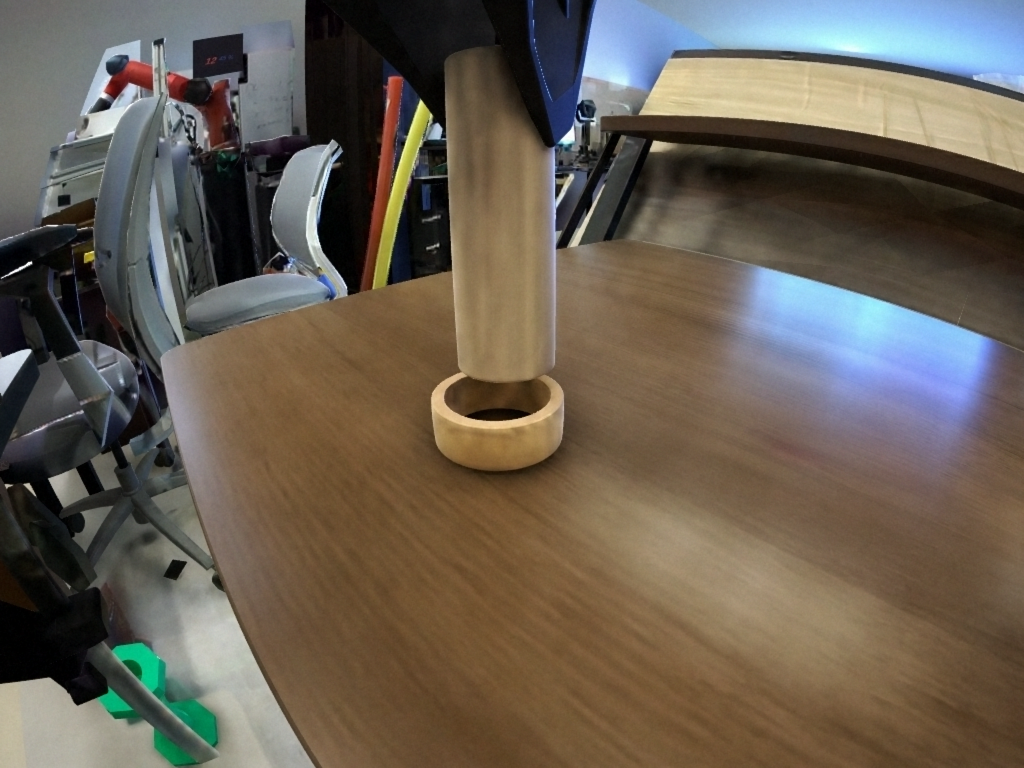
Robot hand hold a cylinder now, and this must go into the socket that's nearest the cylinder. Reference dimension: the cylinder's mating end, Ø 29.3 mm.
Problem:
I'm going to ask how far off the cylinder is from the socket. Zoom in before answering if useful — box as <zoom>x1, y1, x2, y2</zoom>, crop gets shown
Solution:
<zoom>180, 0, 800, 620</zoom>
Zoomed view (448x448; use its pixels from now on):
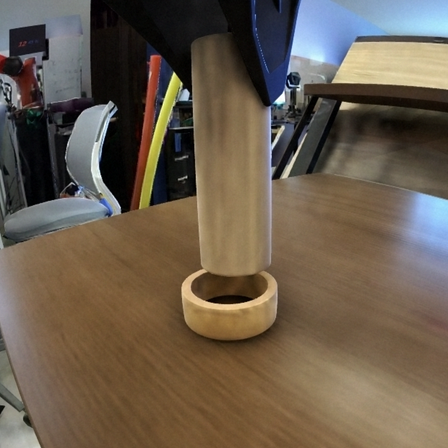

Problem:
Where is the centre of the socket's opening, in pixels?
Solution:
(229, 284)

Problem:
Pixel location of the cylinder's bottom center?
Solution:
(236, 263)

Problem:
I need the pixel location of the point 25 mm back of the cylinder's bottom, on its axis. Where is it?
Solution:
(234, 204)

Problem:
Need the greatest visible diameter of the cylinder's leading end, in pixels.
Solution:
69 px

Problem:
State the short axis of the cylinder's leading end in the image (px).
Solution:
26 px

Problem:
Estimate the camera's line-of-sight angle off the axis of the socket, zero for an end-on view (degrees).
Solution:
62 deg

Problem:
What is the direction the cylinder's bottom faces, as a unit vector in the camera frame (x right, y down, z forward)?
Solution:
[0.03, 0.91, 0.41]

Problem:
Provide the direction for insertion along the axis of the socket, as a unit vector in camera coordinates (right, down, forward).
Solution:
[0.02, 0.89, 0.45]

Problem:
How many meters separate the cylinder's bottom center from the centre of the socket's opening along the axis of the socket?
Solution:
0.0084 m

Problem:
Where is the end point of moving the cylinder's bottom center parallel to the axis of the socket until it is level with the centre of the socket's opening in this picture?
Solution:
(236, 280)

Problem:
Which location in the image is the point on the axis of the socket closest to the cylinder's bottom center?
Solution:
(228, 266)

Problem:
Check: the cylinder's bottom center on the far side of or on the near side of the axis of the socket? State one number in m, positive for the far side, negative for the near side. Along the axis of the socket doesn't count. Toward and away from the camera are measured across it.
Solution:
0.0029

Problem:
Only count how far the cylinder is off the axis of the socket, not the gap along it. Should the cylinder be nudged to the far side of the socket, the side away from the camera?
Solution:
No

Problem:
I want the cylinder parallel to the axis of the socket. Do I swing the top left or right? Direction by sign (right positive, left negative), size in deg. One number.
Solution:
0

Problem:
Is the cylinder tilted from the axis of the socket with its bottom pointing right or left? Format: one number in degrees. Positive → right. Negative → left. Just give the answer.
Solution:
0

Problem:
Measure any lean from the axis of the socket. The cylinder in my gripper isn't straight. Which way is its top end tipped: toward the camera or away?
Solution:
Away from the camera.

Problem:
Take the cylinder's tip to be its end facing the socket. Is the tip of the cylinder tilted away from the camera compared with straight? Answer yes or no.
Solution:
no
